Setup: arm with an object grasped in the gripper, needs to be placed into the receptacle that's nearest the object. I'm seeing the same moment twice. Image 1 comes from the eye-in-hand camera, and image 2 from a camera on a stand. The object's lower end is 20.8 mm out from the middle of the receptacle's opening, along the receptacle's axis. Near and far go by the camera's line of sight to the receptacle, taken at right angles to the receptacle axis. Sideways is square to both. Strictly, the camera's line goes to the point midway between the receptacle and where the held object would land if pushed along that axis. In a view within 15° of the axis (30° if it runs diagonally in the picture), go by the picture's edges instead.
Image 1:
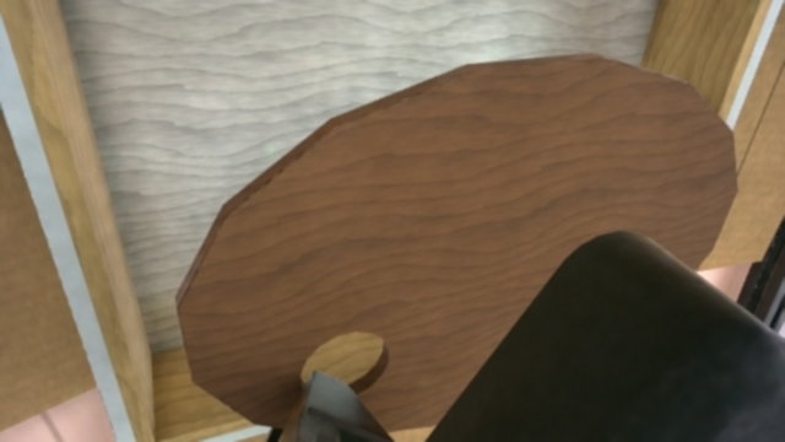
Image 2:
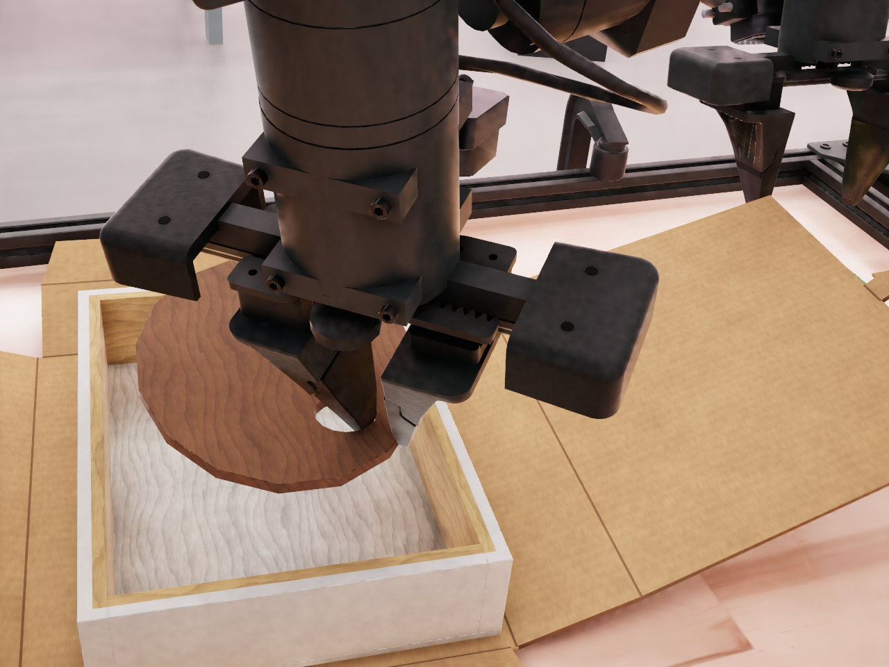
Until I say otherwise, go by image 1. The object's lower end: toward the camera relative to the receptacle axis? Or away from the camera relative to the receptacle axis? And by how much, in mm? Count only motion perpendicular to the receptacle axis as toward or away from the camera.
away, 6 mm
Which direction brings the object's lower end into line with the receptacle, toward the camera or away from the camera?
toward
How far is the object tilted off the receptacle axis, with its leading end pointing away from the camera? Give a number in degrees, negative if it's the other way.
-0.8
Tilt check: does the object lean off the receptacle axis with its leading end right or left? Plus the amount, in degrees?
left, 1.0°
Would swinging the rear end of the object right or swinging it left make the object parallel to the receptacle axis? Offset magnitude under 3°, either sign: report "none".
none
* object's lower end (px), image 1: (494, 263)
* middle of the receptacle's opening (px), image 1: (453, 209)
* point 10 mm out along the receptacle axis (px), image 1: (469, 227)
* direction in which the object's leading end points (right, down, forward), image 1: [-0.38, -0.52, 0.77]
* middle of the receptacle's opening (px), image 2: (266, 407)
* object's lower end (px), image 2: (278, 362)
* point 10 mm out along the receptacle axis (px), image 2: (266, 388)
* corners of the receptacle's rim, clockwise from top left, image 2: (98, 299), (374, 279), (481, 544), (106, 596)
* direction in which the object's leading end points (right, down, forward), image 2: [-0.08, 0.83, 0.55]
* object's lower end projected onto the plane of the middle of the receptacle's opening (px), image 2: (278, 401)
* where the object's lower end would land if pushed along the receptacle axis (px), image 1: (460, 223)
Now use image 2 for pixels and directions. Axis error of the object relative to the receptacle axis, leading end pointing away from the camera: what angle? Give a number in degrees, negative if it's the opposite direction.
-1.3
